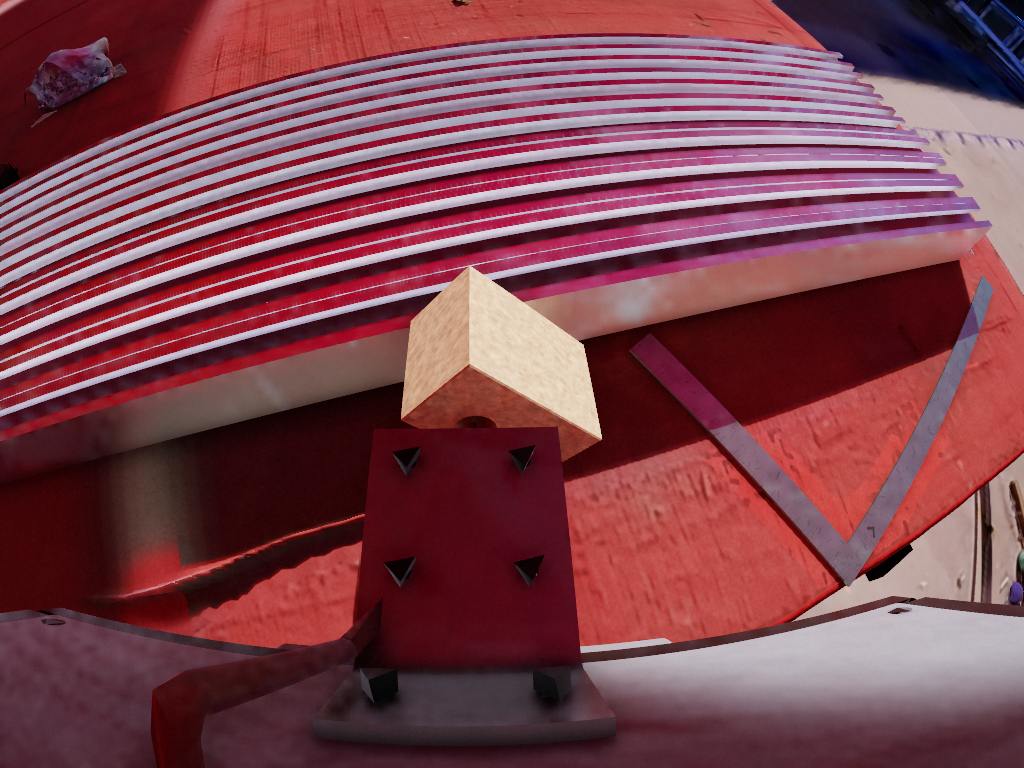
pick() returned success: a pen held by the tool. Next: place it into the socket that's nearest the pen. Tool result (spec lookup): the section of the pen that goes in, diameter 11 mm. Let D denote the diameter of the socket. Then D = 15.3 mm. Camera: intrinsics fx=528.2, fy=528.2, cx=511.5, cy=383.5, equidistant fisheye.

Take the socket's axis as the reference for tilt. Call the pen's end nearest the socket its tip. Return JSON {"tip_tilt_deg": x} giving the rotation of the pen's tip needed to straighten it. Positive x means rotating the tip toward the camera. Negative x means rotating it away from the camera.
{"tip_tilt_deg": -12}

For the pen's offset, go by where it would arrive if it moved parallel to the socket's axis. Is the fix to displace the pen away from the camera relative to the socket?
Yes
